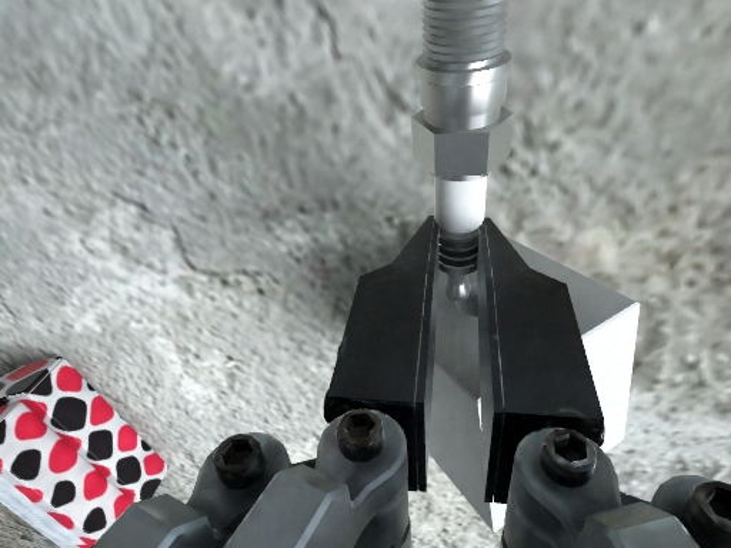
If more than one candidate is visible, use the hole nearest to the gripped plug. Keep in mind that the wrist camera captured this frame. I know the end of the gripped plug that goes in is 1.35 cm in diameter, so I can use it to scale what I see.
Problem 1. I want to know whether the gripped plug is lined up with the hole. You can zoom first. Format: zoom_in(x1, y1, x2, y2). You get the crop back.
zoom_in(330, 60, 620, 350)
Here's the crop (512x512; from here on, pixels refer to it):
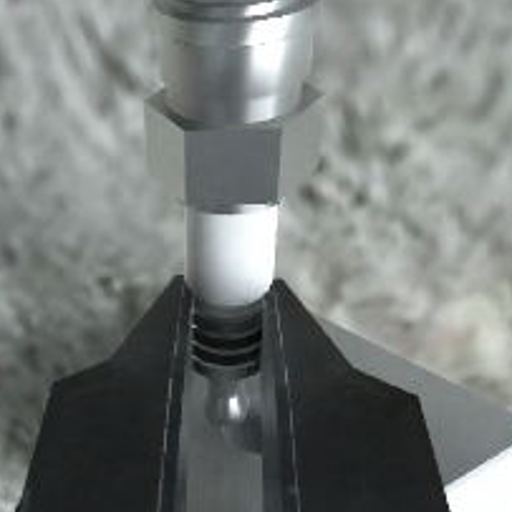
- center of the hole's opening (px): (275, 420)
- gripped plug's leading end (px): (225, 412)
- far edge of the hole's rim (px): (271, 389)
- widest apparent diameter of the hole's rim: 111 px
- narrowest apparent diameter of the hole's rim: 66 px
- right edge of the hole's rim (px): (331, 414)
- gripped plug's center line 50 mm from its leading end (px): (234, 38)
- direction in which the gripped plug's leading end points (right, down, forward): [0.10, 0.77, 0.63]
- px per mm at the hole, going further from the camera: 4.4
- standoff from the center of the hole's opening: 4 mm
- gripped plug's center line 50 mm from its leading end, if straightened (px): (174, 32)
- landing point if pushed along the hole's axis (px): (228, 438)

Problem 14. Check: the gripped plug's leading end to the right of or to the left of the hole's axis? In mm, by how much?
left, 7 mm

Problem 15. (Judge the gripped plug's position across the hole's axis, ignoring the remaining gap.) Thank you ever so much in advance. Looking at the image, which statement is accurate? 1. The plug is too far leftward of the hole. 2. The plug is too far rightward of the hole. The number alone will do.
1

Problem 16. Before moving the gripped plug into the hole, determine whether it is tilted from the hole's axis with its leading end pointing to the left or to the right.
left

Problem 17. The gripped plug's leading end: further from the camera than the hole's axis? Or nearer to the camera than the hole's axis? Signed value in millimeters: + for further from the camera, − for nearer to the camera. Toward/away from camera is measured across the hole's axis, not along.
-3

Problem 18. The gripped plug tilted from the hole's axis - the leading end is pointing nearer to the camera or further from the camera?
further

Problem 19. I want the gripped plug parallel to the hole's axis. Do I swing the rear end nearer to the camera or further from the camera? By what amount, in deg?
further, 5.3 deg
